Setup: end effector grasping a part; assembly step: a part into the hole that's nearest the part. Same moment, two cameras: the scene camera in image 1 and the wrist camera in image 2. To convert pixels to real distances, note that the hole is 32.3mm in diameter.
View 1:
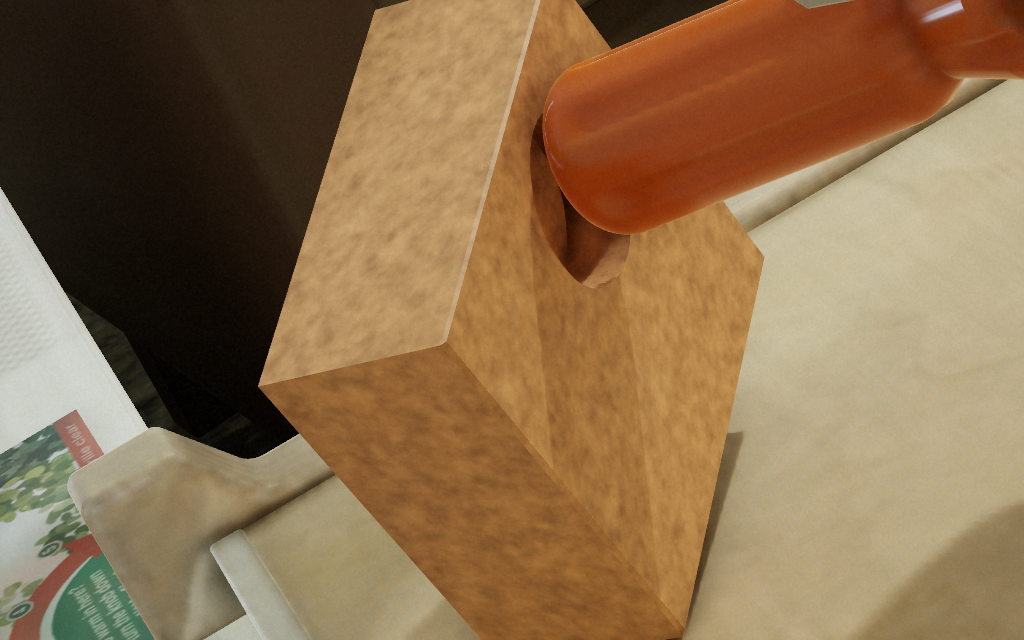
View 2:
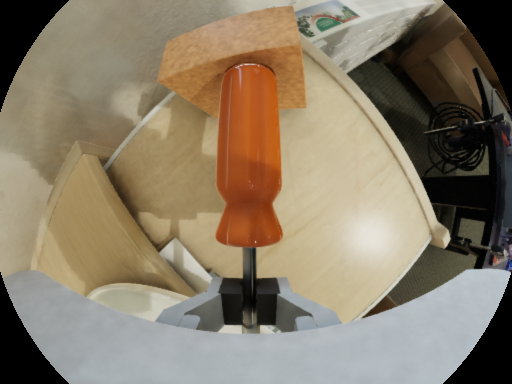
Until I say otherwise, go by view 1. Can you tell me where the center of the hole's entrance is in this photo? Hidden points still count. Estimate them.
(581, 194)

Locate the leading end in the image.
(586, 157)

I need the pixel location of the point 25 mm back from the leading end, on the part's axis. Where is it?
(706, 108)

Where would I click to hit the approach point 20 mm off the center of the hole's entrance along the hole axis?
(683, 169)

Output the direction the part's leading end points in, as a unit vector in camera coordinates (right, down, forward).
[-0.77, 0.30, 0.56]

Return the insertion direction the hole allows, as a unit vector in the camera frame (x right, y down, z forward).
[-0.84, 0.19, 0.51]

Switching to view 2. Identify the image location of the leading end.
(249, 77)

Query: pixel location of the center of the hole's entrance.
(249, 77)

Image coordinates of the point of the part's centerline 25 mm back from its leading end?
(248, 113)

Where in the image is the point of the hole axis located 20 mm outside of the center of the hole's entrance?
(249, 105)

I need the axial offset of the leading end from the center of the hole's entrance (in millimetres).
4.2

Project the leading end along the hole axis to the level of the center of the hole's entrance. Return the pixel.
(249, 71)

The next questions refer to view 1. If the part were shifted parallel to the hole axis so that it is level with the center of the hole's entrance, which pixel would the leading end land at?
(565, 162)

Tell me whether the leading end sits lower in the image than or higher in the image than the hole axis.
higher

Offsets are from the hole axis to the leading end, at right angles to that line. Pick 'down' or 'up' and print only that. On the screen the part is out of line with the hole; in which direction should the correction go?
down

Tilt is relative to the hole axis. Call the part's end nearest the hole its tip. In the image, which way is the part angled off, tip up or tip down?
Tip down

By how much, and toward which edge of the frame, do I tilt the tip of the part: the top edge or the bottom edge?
7° toward the top edge

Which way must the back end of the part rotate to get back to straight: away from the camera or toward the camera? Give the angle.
Away from the camera, 4°

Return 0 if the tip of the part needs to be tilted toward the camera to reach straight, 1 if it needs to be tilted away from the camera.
0

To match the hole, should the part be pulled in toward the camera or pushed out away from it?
Pushed out

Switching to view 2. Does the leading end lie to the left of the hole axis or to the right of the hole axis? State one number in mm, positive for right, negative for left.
0.1
